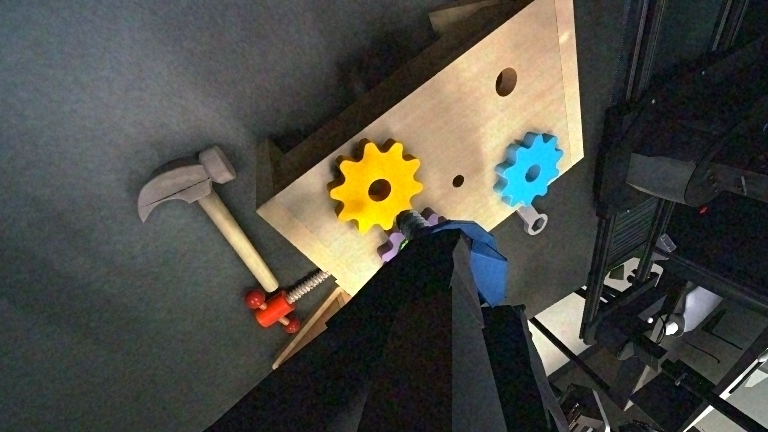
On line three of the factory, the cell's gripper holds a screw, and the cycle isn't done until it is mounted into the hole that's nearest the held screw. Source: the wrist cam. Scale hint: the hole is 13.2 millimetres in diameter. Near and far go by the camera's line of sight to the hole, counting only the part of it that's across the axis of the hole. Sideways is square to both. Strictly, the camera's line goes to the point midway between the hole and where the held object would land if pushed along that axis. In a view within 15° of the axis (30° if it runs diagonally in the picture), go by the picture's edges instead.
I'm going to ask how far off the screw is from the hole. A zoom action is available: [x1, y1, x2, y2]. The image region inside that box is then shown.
[360, 130, 460, 230]
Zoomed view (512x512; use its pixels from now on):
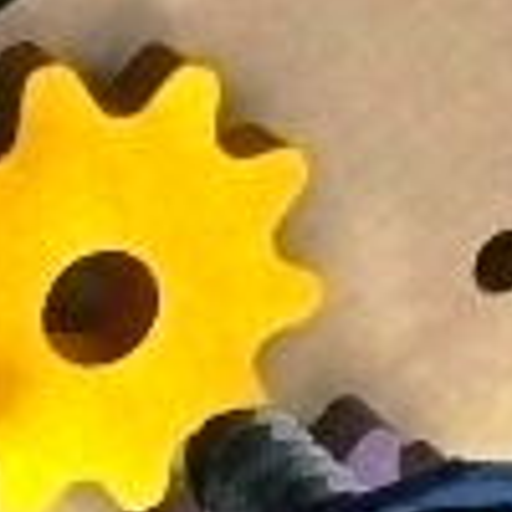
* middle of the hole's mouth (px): [101, 310]
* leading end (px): [236, 461]
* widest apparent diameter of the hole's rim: 126 px
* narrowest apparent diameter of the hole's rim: 106 px
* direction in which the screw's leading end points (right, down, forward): [-0.25, -0.35, 0.90]
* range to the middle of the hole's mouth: 15.6 cm
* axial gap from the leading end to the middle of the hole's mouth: 29.3 mm
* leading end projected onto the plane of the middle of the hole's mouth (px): [115, 332]
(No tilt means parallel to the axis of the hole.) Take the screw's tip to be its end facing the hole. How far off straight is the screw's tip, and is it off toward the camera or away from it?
11.5°, away from the camera
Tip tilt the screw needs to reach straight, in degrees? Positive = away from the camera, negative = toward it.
-11.5°
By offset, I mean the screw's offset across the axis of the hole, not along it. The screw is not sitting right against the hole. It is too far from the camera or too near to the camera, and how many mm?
Too far from the camera, by 3.3 mm.
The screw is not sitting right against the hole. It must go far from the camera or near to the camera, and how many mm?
Near to the camera, by 3.3 mm.
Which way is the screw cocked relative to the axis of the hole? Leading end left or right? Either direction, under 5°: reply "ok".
ok
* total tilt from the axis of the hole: 11.5°
